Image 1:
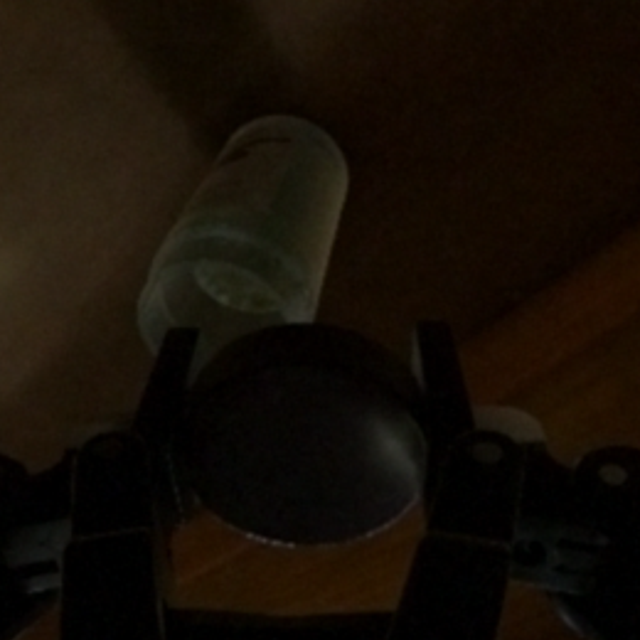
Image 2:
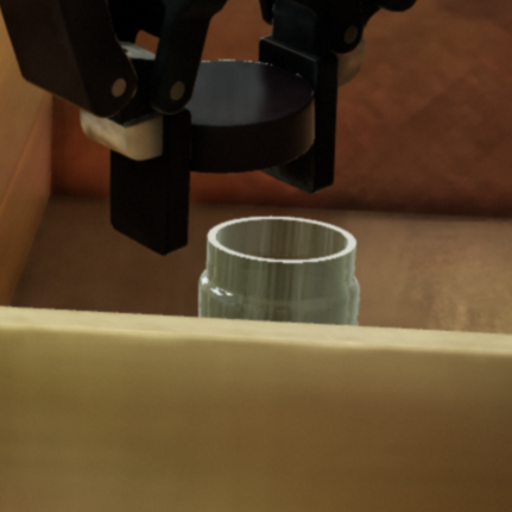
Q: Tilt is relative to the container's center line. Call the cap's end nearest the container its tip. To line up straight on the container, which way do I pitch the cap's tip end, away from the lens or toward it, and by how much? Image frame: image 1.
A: Toward the lens, 5.8°
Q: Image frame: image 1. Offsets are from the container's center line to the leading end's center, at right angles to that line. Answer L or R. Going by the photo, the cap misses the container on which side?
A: R
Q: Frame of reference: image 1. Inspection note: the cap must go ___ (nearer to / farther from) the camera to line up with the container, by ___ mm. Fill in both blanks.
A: Farther from, 14.0 mm
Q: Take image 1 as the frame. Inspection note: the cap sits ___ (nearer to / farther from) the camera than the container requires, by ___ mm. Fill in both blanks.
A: Nearer to, 14.0 mm
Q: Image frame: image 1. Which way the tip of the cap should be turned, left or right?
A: It should be turned to the right.
